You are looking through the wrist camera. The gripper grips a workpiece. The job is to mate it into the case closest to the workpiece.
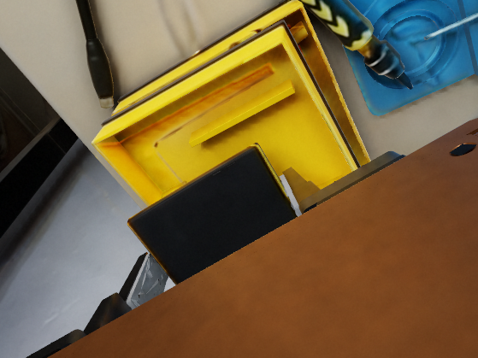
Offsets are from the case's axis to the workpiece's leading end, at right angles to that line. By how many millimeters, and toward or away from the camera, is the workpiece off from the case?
7.9 mm away from the camera.

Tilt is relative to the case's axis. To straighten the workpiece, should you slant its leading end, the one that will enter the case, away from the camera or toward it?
toward

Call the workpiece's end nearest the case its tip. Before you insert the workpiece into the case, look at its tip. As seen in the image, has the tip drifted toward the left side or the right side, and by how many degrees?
The left side, 8 degrees

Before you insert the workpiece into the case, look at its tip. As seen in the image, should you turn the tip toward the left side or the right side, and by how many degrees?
The right side, 8 degrees

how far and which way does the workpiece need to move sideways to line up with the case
13.2 mm right
